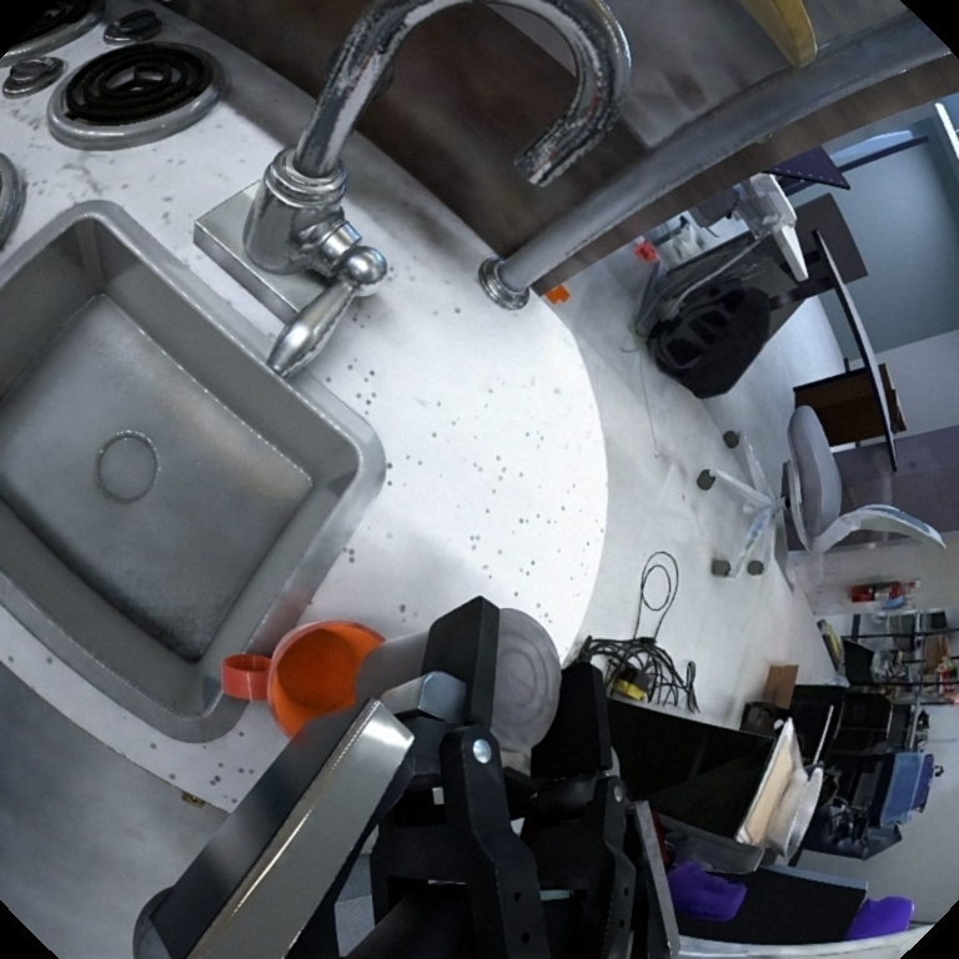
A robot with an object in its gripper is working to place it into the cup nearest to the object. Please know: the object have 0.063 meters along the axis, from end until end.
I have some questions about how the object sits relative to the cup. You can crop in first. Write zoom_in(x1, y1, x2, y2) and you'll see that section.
zoom_in(180, 450, 570, 840)
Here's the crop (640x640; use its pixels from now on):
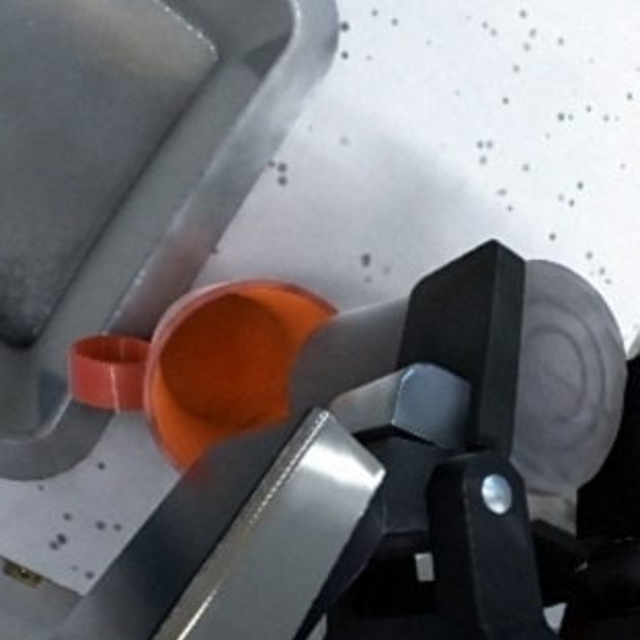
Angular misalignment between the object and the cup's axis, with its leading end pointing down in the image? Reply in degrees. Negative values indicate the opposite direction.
16
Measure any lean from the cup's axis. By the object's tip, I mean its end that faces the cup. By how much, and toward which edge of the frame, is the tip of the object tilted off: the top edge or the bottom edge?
16° toward the bottom edge
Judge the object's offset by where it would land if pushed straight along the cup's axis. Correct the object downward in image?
Yes
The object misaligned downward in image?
No
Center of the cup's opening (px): (262, 396)
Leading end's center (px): (366, 398)
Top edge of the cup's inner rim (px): (259, 288)
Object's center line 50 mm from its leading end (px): (513, 384)
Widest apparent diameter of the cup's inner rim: 212 px
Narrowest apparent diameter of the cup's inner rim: 204 px
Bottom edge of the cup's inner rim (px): (268, 495)
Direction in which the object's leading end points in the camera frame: [-0.67, 0.41, 0.62]
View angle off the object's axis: 33 deg
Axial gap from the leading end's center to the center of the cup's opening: 13.8 mm
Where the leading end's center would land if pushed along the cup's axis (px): (344, 384)
